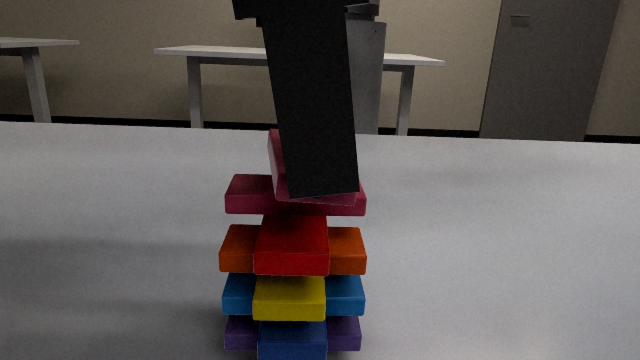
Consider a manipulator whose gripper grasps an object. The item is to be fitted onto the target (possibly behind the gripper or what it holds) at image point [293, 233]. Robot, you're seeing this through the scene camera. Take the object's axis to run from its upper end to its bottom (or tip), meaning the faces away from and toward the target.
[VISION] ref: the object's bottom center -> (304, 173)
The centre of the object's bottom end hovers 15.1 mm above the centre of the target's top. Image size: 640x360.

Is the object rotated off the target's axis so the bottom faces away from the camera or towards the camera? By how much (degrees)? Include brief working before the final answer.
Bottom at (304, 173)
10 mm back along its center line: (309, 139)
If it were straight, that would be at (305, 139)
The difference has a component of 0.2 px towards the camera
At about 0.87 px/mm, that's 0.2 / 0.87 = 0.2 mm
Its upper end leans asin(0.2 / 10) = 1° that way, so its bottom points away from the camera
So: 1° away
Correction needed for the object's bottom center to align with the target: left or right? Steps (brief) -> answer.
Bottom at (304, 173), target at (293, 233)
Gap along the axis ≈ 15.1 mm
Pushed straight on, it lands at (302, 221)
Its miss has a component of 9.1 px right
Scale that way ≈ 3.46 px/mm
Offset = 9.1 / 3.46 = 2.6 mm
So: left
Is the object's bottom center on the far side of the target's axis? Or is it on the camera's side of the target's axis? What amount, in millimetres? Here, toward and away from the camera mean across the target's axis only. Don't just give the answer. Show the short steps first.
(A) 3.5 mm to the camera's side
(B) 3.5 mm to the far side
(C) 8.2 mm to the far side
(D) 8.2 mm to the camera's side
Bottom at (304, 173), target at (293, 233)
Gap along the axis ≈ 15.1 mm
Pushed straight on, it lands at (302, 221)
Its miss has a component of 12.6 px away from the camera
Scale that way ≈ 1.53 px/mm
Offset = 12.6 / 1.53 = 8.2 mm
So: C
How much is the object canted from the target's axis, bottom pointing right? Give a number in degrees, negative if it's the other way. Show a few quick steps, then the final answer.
Bottom at (304, 173)
10 mm back along its center line: (309, 139)
If it were straight, that would be at (305, 139)
The difference has a component of 3.9 px right
At about 3.6 px/mm, that's 3.9 / 3.6 = 1.1 mm
Its upper end leans asin(1.1 / 10) = 6° that way, so its bottom points left
So: -6
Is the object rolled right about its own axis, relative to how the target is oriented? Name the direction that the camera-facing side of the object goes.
yes
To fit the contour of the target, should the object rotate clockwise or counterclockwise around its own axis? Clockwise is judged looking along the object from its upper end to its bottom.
clockwise
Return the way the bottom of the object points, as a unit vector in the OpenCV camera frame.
[-0.15, 0.93, 0.34]
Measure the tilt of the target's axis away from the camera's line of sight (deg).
63
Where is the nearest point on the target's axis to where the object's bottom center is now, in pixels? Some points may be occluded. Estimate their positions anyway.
(294, 182)
